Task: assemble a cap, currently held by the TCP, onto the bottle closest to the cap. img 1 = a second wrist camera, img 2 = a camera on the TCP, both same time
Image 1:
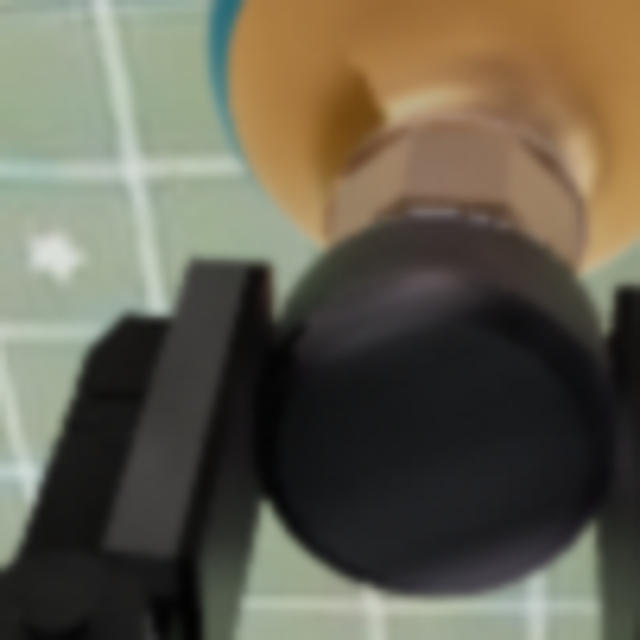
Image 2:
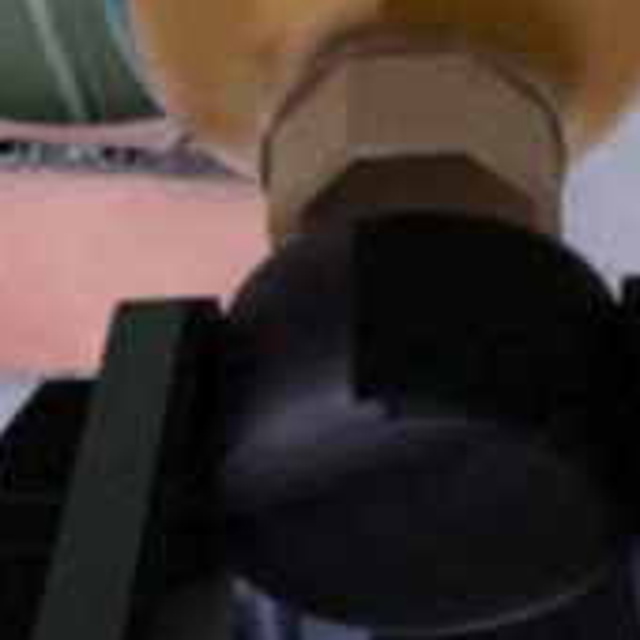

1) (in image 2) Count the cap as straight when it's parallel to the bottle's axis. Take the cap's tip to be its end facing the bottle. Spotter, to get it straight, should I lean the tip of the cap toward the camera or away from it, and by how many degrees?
Away from the camera, 9.9°

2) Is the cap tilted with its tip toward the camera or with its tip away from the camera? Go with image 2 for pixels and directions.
It's tilted 9.9° with its tip toward the camera.

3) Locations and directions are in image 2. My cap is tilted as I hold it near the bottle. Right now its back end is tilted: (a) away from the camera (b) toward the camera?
a
